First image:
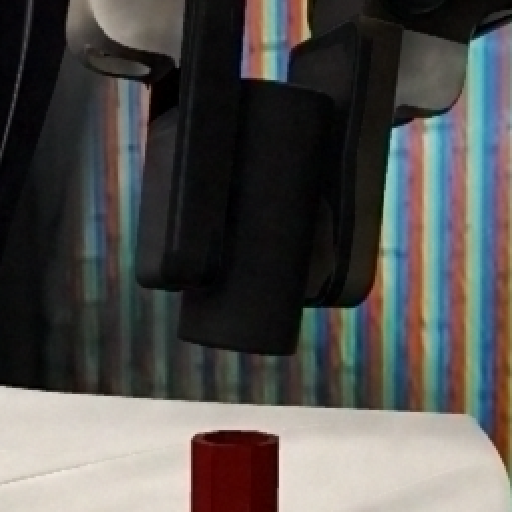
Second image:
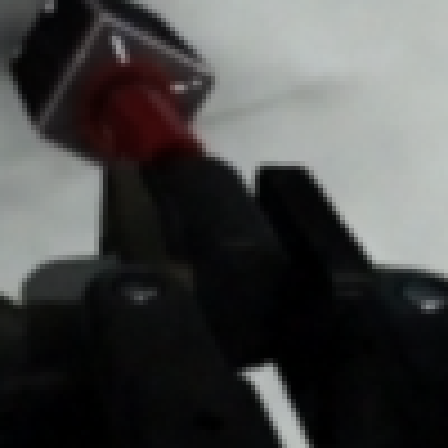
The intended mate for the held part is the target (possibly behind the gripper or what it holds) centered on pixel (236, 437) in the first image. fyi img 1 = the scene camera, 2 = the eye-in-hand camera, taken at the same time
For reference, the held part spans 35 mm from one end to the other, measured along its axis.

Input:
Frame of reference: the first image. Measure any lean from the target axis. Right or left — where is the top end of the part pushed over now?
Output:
It is pushed over to the right.

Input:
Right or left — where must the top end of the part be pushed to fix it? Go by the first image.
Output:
It must be pushed to the left.
